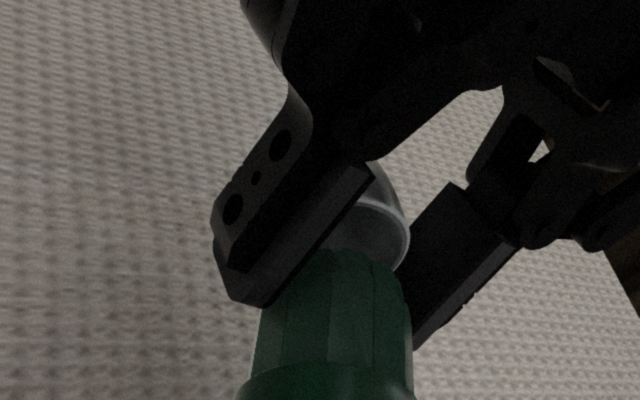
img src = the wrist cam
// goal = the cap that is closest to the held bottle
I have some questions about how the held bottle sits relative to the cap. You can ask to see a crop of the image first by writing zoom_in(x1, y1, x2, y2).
zoom_in(190, 140, 450, 400)
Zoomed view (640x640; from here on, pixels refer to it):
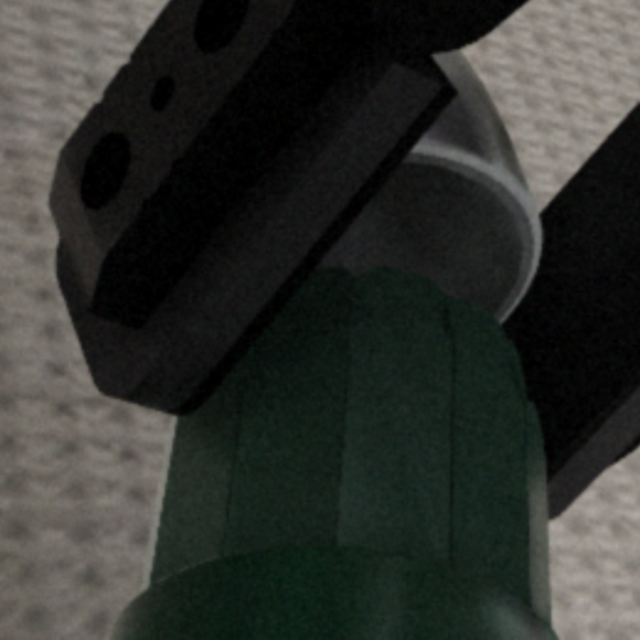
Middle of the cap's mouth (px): (342, 286)
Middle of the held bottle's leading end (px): (359, 374)
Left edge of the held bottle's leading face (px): (199, 386)
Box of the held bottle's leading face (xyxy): [196, 258, 525, 476]
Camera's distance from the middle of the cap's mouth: 16.0 cm
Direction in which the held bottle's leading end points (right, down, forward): [0.07, -0.67, 0.74]
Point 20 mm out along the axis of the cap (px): (390, 469)
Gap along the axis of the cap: 7.7 mm
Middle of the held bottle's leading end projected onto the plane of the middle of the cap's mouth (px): (342, 308)
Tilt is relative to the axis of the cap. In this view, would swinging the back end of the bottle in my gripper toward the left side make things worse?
Yes
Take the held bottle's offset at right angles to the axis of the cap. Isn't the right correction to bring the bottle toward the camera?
Yes
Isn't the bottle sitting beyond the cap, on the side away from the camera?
Yes
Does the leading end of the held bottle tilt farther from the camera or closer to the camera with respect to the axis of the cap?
Farther
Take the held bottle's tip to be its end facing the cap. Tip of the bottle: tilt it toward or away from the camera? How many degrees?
Toward, 9°
